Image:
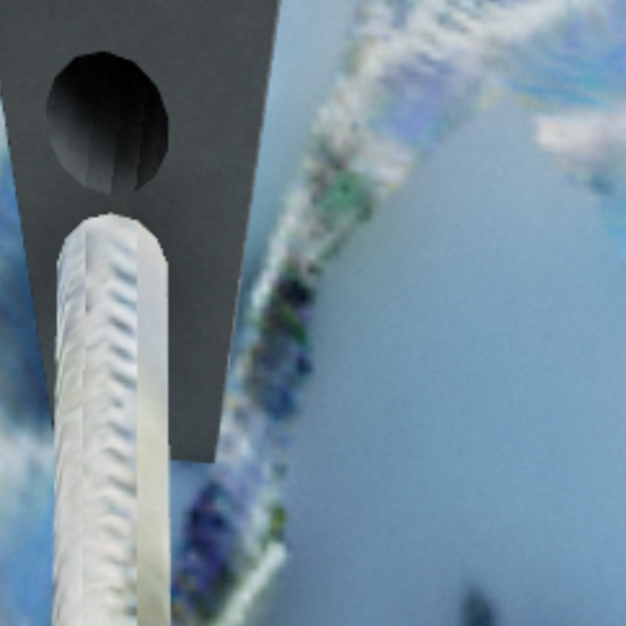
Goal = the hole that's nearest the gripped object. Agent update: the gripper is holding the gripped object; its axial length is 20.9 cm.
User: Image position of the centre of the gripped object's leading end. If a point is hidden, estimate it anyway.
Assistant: (112, 274)
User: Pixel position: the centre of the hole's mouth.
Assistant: (107, 129)
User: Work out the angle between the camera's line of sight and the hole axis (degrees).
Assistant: 41°
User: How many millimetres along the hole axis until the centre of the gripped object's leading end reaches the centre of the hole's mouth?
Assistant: 15.3 mm
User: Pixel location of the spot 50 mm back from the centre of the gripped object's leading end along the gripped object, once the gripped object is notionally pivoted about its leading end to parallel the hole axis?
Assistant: (77, 571)
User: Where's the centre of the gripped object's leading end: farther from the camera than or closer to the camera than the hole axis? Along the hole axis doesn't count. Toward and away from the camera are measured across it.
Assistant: Farther
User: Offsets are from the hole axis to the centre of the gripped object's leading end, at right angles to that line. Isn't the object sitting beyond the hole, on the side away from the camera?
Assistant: Yes
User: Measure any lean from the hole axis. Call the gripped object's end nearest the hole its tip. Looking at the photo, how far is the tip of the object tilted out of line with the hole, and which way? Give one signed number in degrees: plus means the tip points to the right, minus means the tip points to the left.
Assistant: -6°
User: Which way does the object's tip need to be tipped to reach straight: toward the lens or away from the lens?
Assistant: Toward the lens, by 7°.
